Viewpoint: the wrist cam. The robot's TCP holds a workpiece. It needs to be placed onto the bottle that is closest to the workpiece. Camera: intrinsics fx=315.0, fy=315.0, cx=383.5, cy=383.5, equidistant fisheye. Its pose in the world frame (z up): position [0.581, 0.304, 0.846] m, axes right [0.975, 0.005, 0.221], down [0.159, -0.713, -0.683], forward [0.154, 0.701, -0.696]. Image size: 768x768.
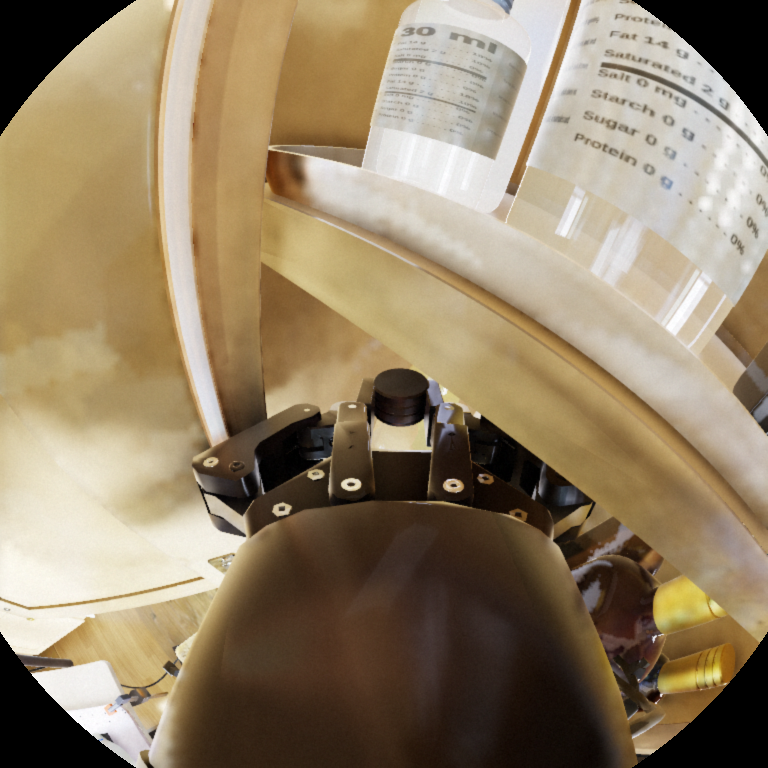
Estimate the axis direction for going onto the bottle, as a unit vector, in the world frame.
[0.00, 0.00, -1.00]
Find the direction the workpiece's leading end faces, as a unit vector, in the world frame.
[0.22, -0.23, -0.95]
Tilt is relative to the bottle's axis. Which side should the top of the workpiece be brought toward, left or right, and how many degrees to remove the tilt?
Right, 16°
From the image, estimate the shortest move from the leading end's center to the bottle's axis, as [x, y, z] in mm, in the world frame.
[2.3, -0.2, 0.0]
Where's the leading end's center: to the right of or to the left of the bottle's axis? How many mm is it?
left, 2 mm
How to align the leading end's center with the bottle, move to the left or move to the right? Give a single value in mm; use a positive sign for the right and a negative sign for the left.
2
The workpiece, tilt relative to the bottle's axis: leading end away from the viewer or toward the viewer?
toward
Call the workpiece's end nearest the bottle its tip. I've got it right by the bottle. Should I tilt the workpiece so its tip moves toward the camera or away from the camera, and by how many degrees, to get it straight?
Tip away from the camera, 9°
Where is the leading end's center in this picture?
(400, 409)
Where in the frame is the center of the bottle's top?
(397, 425)
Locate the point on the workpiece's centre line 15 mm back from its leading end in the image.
(400, 386)
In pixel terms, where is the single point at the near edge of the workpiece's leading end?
(391, 426)
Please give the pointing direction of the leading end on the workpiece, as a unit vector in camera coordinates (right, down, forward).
[0.00, 0.84, 0.54]
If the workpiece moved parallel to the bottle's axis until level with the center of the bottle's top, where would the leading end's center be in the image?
(393, 424)
